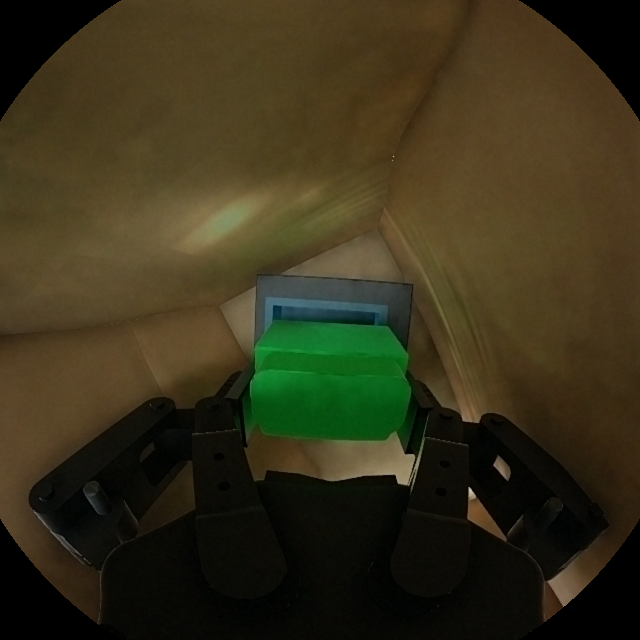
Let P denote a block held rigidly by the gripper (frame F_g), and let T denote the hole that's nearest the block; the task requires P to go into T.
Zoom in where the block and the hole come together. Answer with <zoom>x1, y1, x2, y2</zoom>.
<zoom>260, 260, 480, 480</zoom>
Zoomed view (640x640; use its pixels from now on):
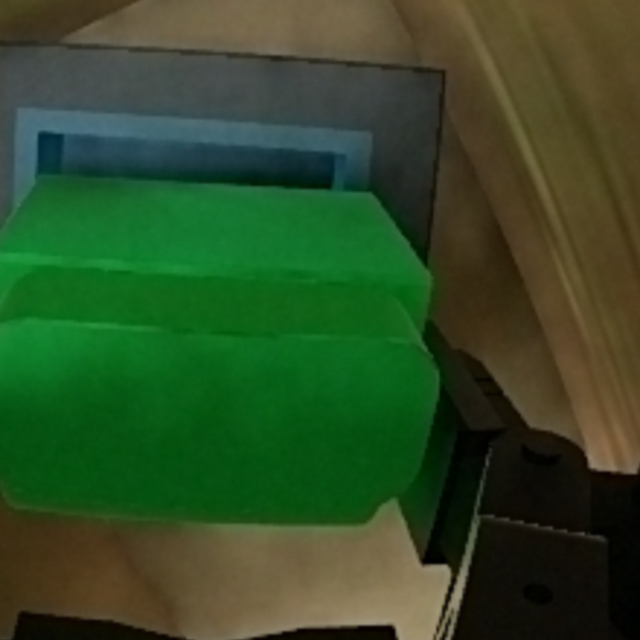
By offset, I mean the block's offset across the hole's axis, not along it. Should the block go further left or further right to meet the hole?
left
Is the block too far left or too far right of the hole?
right
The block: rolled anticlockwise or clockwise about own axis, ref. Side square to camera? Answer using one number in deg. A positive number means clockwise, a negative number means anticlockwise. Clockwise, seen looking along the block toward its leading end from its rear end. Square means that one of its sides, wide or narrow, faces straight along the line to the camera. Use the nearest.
+3
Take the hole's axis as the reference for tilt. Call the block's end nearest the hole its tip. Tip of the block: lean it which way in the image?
Right
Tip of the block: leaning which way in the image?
Left
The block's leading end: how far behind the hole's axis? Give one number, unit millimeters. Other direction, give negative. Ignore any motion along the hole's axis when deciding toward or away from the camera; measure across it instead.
+4.0
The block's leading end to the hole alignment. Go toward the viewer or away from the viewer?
toward
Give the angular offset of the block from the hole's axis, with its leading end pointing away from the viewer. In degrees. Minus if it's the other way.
-8
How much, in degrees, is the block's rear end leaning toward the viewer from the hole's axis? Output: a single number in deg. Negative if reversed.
-8
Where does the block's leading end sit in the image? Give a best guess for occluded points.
(197, 328)
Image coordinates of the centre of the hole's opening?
(180, 288)
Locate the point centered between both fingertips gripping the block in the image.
(198, 369)
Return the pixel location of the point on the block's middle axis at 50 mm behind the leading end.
(196, 499)
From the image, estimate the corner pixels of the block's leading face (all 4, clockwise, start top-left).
(39, 173), (373, 192), (331, 453), (44, 438)
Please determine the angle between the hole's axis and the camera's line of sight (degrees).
17°
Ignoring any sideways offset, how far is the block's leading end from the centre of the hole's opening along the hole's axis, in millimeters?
9.0 mm
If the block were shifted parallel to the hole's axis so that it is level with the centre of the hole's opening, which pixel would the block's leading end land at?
(201, 314)
